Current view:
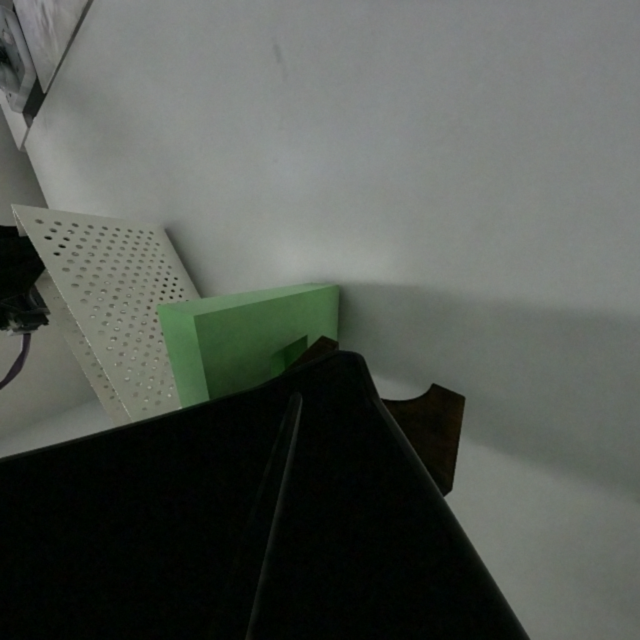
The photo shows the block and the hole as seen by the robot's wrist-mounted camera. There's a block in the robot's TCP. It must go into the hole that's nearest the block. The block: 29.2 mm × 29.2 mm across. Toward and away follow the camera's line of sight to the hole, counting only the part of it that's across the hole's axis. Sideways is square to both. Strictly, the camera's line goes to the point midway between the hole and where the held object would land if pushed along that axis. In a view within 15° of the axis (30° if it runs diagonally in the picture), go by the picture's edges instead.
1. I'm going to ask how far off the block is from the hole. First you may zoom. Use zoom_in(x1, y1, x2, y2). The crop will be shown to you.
zoom_in(210, 230, 530, 550)
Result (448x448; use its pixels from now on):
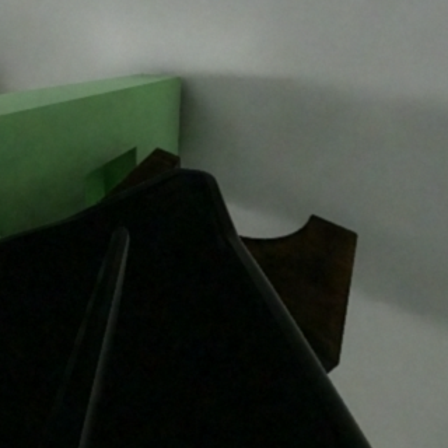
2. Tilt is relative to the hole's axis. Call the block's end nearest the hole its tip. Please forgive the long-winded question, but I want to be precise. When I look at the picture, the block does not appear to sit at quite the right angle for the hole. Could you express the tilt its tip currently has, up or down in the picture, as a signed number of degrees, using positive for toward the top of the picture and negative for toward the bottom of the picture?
+9°
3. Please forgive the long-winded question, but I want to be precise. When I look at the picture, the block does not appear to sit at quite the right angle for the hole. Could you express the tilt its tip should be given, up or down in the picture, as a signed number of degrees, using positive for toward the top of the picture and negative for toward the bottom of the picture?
-9°
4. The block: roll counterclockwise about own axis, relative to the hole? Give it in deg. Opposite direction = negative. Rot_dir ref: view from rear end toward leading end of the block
18
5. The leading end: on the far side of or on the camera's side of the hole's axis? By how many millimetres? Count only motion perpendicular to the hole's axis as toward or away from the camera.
Camera's side, 3.7 mm
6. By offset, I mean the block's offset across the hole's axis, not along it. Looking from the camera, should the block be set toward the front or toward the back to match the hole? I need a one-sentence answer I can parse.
It should be set toward the back.
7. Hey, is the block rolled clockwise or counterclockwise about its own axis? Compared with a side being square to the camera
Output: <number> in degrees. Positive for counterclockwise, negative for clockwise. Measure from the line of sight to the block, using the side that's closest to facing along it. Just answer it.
-28
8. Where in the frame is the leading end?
[135, 200]
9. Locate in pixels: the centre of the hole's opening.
[114, 194]
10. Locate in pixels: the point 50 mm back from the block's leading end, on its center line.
[286, 291]
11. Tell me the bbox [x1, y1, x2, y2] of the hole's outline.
[84, 146, 136, 251]
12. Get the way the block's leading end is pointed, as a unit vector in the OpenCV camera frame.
[-0.80, -0.30, 0.52]
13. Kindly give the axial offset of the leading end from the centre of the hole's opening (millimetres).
11.2 mm
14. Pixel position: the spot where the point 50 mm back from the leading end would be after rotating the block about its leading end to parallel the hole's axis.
[295, 258]
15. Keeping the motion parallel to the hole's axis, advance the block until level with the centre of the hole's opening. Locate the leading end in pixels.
[110, 191]
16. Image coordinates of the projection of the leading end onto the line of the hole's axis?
[139, 203]
